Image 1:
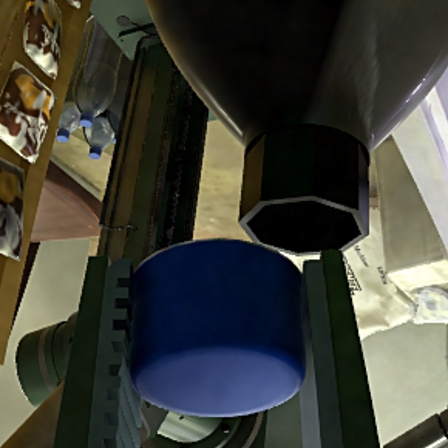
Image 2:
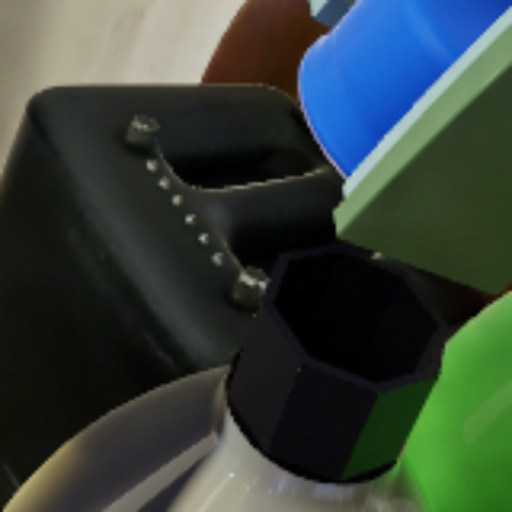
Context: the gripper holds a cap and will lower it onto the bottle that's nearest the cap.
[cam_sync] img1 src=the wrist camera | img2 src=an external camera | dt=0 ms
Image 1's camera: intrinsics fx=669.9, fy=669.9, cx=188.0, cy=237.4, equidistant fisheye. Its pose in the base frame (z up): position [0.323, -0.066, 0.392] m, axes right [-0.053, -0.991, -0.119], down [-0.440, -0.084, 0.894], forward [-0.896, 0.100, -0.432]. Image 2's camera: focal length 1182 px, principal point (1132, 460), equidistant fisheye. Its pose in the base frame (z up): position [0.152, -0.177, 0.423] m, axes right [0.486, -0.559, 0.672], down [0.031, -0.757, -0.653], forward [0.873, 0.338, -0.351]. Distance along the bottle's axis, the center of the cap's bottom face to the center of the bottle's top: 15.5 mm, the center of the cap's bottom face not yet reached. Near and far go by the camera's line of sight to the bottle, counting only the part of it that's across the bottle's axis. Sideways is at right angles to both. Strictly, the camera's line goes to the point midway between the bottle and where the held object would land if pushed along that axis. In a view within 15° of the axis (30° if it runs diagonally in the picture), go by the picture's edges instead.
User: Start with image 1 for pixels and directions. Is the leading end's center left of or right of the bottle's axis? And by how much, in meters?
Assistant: 0.015 m left
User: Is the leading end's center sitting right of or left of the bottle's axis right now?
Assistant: left
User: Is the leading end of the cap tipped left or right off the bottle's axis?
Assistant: left
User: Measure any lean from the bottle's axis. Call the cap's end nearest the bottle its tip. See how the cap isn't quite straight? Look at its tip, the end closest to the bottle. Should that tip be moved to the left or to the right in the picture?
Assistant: Right
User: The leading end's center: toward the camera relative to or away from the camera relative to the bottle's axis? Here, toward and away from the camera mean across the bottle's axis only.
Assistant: toward
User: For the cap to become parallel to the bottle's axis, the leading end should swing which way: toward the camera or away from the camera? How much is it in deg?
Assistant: 12 degrees toward
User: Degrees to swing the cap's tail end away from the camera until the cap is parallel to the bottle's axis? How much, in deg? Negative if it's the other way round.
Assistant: 12
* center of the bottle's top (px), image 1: (304, 229)
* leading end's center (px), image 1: (216, 292)
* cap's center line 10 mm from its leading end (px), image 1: (217, 341)
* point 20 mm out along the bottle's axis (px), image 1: (298, 328)
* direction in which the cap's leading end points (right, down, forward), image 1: [0.01, -0.79, 0.62]
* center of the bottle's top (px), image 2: (357, 314)
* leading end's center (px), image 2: (400, 134)
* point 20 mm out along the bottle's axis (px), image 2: (422, 180)
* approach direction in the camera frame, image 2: [-0.67, 0.65, 0.35]
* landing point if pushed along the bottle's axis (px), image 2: (352, 231)
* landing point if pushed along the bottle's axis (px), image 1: (224, 216)
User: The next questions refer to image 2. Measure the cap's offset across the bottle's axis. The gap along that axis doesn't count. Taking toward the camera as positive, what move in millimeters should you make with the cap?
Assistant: 15 mm
